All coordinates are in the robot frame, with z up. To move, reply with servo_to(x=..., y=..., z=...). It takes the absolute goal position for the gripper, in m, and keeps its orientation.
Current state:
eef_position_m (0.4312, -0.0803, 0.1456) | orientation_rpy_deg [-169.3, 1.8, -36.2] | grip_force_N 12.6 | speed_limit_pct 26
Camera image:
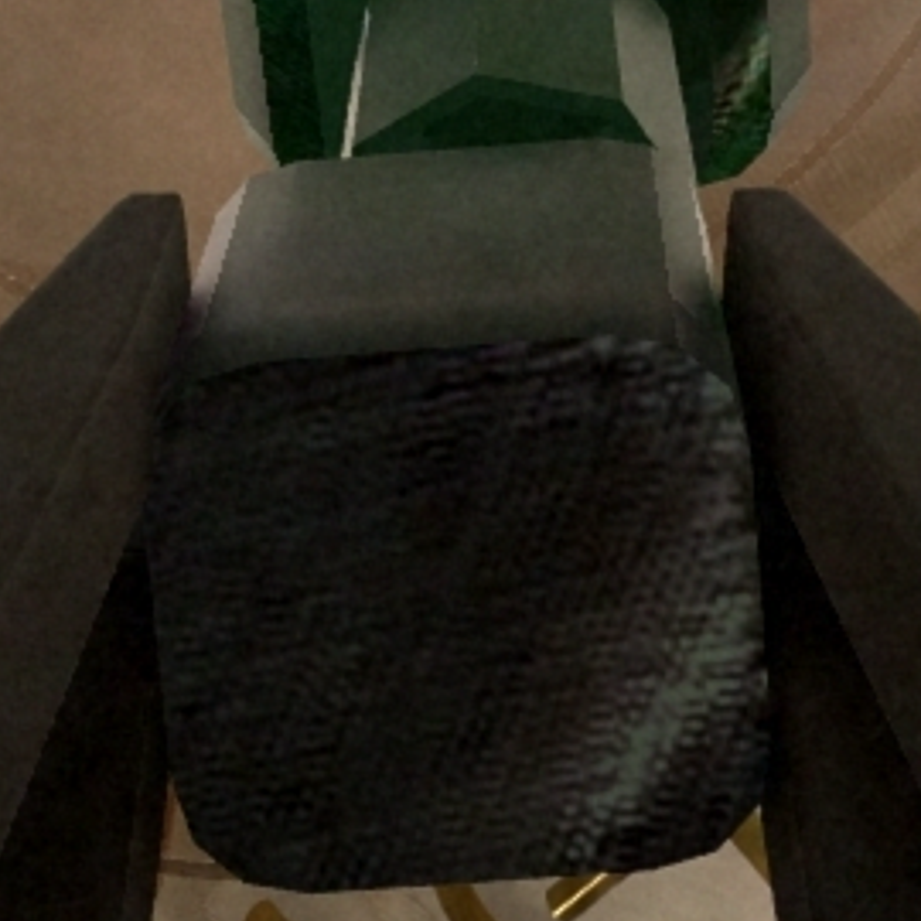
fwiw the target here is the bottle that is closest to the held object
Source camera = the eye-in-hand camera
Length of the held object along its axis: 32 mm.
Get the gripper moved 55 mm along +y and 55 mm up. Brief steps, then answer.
Now at (0.4312, -0.0803, 0.1456)
Move by (0.0000, 0.0550, 0.0550)
x: 0.4312 + 0.0000 = 0.4312
y: -0.0803 + 0.0550 = -0.0253
z: 0.1456 + 0.0550 = 0.2006
So: servo_to(x=0.4312, y=-0.0253, z=0.2006)
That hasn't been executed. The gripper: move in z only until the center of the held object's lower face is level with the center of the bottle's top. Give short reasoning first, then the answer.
Now at (0.4312, -0.0803, 0.1456)
Move by (0.0000, 0.0000, -0.0065)
x: 0.4312 + 0.0000 = 0.4312
y: -0.0803 + 0.0000 = -0.0803
z: 0.1456 - 0.0065 = 0.1391
So: servo_to(x=0.4312, y=-0.0803, z=0.1391)
